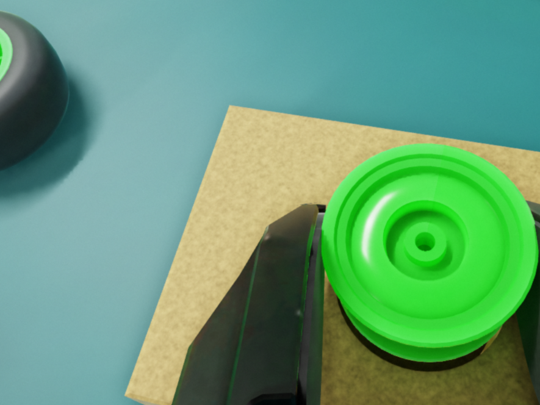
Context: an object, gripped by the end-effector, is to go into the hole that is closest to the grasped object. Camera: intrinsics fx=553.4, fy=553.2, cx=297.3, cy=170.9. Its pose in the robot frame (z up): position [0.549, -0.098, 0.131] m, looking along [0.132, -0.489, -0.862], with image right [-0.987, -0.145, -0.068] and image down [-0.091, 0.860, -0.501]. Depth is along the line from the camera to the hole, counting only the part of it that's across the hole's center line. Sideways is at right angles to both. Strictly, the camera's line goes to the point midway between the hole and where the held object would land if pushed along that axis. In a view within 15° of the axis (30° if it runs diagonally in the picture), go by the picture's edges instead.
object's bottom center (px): x=422, y=269
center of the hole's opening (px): x=420, y=283
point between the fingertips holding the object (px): x=416, y=211
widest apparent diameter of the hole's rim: 177 px
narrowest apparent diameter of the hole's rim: 160 px
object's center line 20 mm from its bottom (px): x=425, y=237
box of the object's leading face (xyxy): [335, 189, 516, 361]
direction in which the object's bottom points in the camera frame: [0.18, 0.42, 0.89]
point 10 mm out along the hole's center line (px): x=426, y=265
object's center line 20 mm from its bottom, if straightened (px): x=438, y=226
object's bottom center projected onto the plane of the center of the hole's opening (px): x=417, y=282
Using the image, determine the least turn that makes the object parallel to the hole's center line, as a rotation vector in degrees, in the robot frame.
[6, -6, 0]
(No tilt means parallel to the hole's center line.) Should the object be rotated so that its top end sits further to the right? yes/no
yes
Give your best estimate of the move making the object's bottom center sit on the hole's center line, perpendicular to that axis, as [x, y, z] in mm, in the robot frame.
[-0.5, 0.0, 0.0]
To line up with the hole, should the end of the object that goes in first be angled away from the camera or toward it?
toward
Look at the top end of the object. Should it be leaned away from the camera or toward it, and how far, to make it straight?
Away from the camera, 7 degrees
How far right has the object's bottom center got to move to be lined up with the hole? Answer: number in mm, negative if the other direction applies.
0
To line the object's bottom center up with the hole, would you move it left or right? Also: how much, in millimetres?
0 mm
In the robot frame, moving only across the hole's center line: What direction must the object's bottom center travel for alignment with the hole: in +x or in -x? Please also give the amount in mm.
0 mm
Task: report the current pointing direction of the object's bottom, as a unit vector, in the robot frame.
[-0.10, -0.10, -0.99]
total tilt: 8°
